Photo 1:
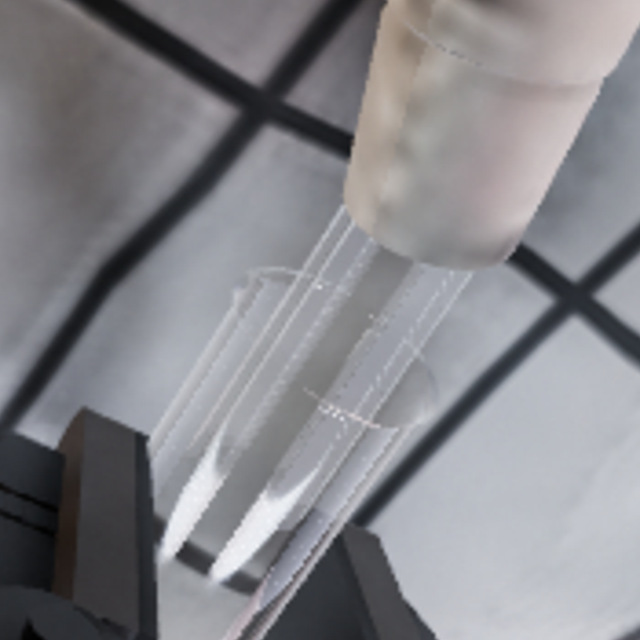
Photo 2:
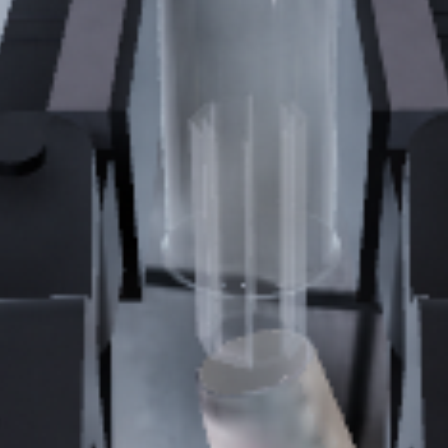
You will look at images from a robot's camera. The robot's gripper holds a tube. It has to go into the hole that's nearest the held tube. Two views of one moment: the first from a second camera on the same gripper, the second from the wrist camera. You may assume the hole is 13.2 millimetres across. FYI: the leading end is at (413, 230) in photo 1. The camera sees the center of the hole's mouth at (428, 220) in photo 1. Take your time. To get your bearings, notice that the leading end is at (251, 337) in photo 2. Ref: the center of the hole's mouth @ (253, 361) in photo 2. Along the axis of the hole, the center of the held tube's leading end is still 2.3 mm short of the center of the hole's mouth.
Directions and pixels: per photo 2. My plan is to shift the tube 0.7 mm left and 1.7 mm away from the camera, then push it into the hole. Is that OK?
No. That move goes the wrong way. Tilt the tube's tail end 14° left and 8° away from the camera, pivoting on its leading end. Shift the tube 0.7 mm left and 1.7 mm towards the camera. Then slide it straight in.
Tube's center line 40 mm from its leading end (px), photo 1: (193, 560)
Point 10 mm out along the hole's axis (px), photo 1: (392, 316)
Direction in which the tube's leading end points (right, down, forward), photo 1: [0.50, -0.79, -0.36]
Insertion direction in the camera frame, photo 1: [0.26, -0.82, -0.50]
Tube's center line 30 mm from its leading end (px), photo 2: (248, 112)
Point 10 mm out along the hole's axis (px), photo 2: (230, 290)
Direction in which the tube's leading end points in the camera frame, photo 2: [0.04, 0.88, 0.46]
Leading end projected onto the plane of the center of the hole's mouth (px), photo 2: (256, 353)
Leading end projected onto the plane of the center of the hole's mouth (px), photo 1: (421, 208)

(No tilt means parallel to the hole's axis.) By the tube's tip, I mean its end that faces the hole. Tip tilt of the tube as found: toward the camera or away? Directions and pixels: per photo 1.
As found, the tip is tilted 9° away from the camera.

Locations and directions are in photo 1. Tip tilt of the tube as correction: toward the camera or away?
As correction, the tip should be tilted 9° toward the camera.
